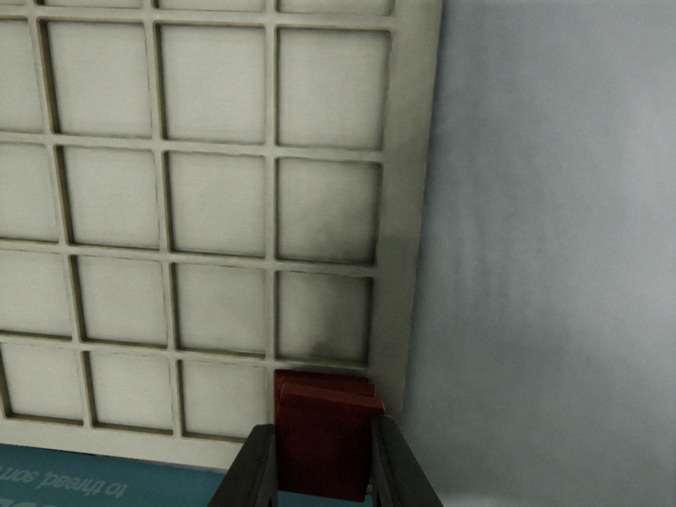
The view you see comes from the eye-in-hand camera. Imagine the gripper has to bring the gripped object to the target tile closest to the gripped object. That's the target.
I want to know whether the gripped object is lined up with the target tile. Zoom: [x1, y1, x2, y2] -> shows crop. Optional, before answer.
[230, 327, 410, 507]
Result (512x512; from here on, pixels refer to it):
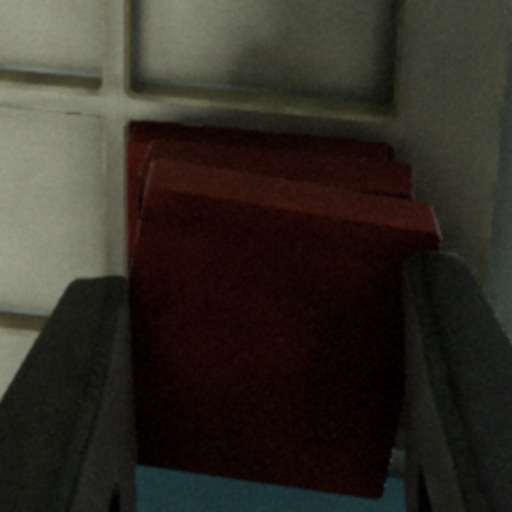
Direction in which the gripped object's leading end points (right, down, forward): [-0.04, -0.14, 0.99]
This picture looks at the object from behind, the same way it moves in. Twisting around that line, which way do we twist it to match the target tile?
Counterclockwise.
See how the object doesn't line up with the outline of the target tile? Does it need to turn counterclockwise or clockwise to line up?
counterclockwise
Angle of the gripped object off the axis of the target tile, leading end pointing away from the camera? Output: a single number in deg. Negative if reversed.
+7
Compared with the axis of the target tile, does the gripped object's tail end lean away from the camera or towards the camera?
Towards
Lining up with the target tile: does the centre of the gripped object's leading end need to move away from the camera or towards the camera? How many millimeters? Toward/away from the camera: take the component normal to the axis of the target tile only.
Away, 2.3 mm
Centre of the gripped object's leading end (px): (266, 310)
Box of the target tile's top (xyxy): [133, 167, 415, 428]
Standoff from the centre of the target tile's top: 4.0 mm
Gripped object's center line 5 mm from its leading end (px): (267, 345)
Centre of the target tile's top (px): (269, 300)
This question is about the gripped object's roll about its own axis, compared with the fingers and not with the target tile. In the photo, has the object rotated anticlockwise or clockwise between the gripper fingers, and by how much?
It has rotated 12° clockwise between the fingers.
